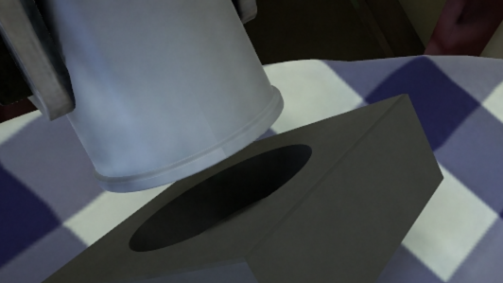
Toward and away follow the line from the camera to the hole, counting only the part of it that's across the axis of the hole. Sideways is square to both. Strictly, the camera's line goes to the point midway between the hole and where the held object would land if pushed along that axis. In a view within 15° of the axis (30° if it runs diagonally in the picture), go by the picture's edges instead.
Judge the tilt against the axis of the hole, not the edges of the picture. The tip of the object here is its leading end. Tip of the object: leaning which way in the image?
Left
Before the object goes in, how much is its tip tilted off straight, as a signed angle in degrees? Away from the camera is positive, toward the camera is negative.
+9°
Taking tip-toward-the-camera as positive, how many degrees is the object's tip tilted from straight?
-9 degrees
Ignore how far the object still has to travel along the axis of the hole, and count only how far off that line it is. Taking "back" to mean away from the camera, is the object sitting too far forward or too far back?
too far forward
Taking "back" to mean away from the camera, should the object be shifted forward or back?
back
